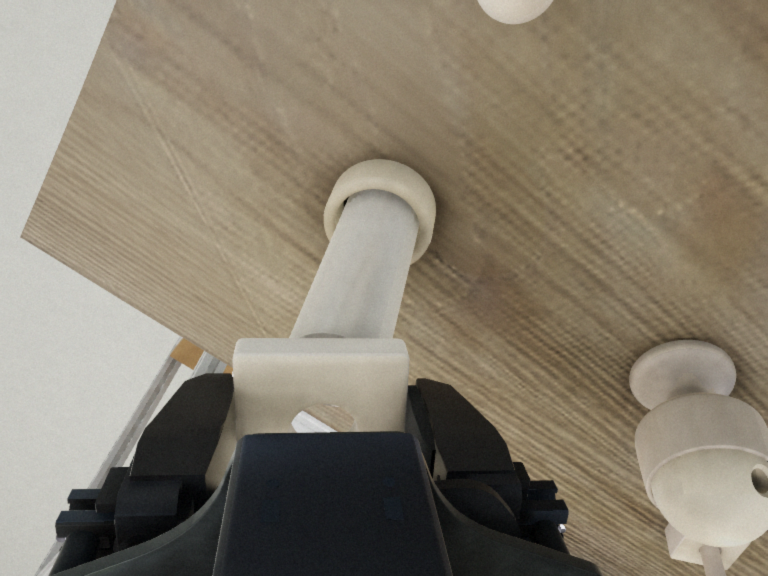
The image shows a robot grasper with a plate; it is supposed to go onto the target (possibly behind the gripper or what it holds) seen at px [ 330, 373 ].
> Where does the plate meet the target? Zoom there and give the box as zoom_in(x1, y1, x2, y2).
zoom_in(200, 300, 440, 540)
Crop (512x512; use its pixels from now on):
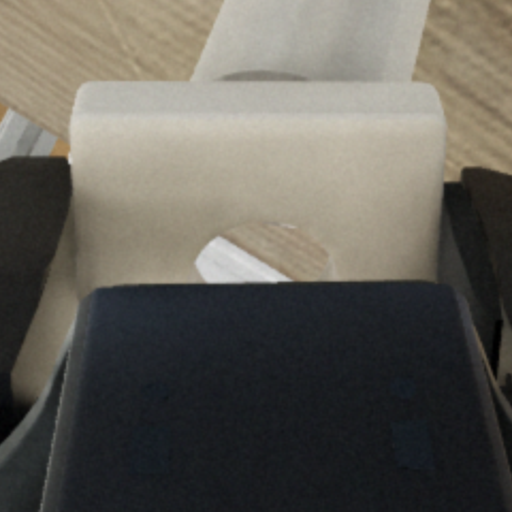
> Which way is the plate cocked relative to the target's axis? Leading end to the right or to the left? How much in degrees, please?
Left, 9.9 deg
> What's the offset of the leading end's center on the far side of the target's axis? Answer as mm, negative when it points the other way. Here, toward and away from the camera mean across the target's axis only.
2
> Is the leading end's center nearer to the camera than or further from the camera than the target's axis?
Further
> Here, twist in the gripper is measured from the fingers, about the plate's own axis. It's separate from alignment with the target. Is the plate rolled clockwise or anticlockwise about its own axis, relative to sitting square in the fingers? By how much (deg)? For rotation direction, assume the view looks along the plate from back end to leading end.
Anticlockwise, 0.9 deg
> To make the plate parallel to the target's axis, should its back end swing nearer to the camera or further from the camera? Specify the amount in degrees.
Further, 19.1 deg
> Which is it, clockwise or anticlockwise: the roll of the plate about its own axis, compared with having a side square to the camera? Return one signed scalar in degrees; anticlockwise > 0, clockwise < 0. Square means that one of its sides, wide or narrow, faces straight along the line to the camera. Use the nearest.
-1.6
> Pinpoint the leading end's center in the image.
(258, 240)
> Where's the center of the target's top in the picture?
(279, 156)
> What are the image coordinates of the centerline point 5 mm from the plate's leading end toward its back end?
(259, 262)
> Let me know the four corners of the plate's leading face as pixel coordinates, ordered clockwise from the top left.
(77, 77), (438, 75), (419, 383), (91, 394)
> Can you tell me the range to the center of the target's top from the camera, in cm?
18.4 cm
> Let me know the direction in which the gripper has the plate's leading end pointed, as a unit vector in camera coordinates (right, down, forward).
[-0.10, -0.37, 0.92]
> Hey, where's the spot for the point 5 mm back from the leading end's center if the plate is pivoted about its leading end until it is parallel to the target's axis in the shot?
(249, 270)
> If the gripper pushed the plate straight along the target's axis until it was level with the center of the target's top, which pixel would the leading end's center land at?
(280, 168)
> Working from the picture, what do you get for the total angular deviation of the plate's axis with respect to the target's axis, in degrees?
21.4 deg
